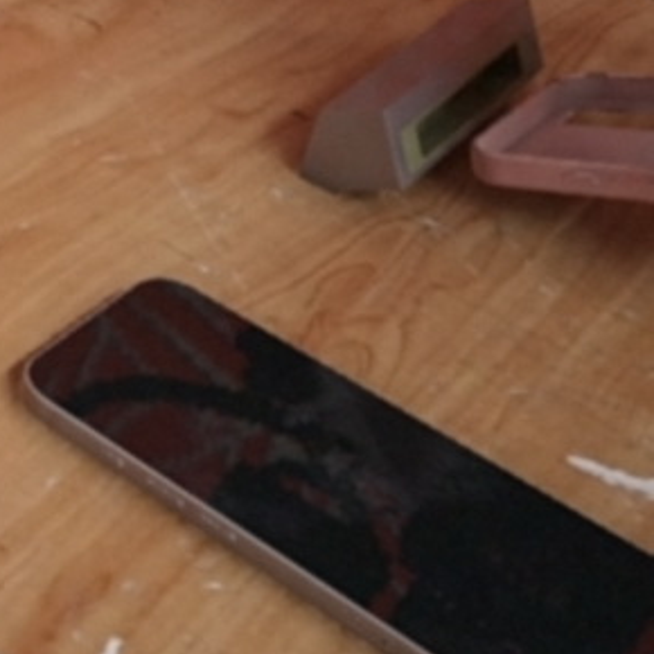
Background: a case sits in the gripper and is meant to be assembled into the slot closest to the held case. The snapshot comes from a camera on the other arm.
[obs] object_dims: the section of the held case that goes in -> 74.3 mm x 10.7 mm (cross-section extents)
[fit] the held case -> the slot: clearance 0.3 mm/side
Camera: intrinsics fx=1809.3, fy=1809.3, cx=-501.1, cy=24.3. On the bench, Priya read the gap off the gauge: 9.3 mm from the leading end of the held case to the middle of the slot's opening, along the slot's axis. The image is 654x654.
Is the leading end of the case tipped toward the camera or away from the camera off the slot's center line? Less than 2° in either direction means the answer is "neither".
neither
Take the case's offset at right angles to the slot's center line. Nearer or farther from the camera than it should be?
farther
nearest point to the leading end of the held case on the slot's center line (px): (502, 97)
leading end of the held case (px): (511, 124)
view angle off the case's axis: 66.8°
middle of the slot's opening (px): (471, 98)
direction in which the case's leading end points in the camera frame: [-0.61, -0.04, 0.79]
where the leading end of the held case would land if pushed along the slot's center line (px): (480, 124)
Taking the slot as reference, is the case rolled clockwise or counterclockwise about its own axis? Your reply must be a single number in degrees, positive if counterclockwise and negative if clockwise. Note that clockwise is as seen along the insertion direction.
-1.2
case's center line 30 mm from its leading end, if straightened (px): (615, 123)
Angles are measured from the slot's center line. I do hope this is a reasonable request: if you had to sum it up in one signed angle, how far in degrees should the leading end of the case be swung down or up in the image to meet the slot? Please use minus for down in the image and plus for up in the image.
-5.5°
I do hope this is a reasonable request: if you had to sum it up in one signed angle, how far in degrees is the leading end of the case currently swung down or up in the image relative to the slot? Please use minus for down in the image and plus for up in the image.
+5.5°
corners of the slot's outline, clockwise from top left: (414, 125), (516, 41), (523, 73), (422, 160)
